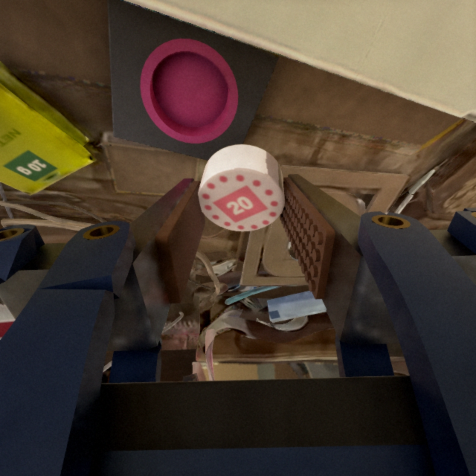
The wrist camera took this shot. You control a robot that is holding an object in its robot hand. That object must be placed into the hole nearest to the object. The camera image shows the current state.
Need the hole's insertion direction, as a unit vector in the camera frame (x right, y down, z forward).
[-0.11, -0.80, 0.59]
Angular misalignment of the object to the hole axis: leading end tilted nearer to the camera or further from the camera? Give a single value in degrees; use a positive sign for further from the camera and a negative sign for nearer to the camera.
1
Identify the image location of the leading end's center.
(242,180)
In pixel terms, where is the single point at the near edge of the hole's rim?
(183,51)
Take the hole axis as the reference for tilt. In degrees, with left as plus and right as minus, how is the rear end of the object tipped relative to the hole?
+10°
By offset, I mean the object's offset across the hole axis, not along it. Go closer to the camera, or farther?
Closer.
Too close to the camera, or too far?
Too far.
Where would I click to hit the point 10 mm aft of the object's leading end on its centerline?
(241,195)
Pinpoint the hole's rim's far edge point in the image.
(197,136)
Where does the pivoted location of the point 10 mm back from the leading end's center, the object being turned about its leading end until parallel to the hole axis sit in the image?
(245,196)
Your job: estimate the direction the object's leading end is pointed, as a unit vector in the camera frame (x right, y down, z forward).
[0.07, -0.79, 0.61]
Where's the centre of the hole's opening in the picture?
(191,99)
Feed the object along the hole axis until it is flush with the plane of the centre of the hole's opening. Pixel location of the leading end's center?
(234,135)
